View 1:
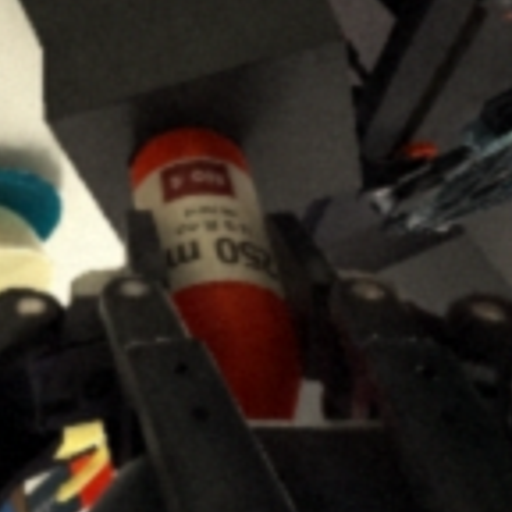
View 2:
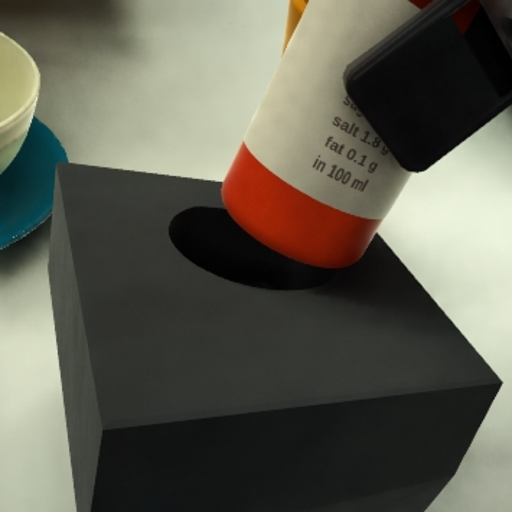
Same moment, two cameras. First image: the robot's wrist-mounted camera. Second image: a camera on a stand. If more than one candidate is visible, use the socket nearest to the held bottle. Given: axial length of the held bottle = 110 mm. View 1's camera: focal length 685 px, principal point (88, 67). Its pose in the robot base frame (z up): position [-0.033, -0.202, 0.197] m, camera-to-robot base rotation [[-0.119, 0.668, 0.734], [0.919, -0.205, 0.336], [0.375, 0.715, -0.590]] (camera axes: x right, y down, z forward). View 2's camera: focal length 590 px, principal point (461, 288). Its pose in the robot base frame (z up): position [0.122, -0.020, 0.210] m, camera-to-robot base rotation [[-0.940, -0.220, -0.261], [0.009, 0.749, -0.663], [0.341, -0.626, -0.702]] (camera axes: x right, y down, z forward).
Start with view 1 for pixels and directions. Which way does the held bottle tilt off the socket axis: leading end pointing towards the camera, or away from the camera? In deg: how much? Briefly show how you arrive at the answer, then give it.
If it were straight, the held bottle would be seen about 54° from end-on
It's seen about 42° from end-on
Its back end leans 54 - 42 = 12° towards the camera, so its leading end points away from the camera
=> 12 deg away

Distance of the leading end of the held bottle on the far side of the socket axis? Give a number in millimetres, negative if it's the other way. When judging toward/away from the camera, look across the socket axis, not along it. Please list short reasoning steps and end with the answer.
View 1: leading end at (186, 167), socket at (185, 167)
View 2: leading end at (289, 231), socket at (258, 243)
Let g be the gap along the axis, d the offset away from view 1's camera, and s the offset to the right in view 1
s ≈ 0.2 mm
In view 1 it looks 0.2 mm out along the axis: 0.81 g + 0.58 d = 0.2
In view 2 it looks 5.5 mm across the axis (right is positive): -0.96 d + 0.27 s = 5.5
Solving: g = 4.3 mm, d = -5.7 mm
=> -5.7
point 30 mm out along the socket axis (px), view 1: (203, 258)
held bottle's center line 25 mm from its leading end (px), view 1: (199, 233)
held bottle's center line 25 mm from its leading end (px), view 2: (342, 132)
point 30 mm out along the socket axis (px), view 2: (292, 113)
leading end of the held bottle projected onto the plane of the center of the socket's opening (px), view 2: (284, 247)
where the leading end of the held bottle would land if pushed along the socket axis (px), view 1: (183, 155)
